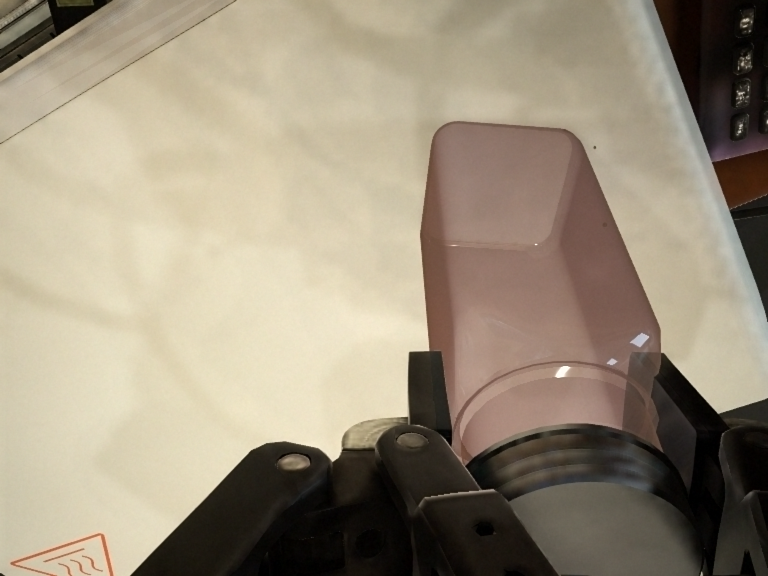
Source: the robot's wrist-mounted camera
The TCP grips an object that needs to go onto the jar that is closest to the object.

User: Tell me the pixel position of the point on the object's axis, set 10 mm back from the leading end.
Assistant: (571, 562)
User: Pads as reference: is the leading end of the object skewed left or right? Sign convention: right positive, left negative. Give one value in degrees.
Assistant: 1
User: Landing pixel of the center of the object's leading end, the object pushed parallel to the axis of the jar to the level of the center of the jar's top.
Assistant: (557, 491)
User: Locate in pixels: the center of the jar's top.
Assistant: (566, 489)
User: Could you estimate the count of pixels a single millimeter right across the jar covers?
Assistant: 5.5
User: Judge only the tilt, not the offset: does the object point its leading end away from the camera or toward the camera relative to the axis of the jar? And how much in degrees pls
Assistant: Away, 8°
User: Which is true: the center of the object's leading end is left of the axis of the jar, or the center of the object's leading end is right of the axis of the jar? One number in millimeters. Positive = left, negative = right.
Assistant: 2
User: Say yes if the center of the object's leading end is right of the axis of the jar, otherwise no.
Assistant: No
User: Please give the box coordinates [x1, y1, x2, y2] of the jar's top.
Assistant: [466, 421, 669, 546]
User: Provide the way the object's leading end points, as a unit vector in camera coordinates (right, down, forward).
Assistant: [0.03, -0.51, 0.86]
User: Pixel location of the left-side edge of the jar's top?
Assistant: (466, 501)
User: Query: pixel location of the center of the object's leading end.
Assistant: (561, 517)
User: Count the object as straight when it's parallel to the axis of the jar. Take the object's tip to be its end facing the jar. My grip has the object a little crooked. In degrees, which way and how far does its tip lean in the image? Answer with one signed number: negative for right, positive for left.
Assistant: 2°
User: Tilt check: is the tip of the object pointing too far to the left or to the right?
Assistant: left
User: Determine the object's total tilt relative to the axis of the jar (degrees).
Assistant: 8°
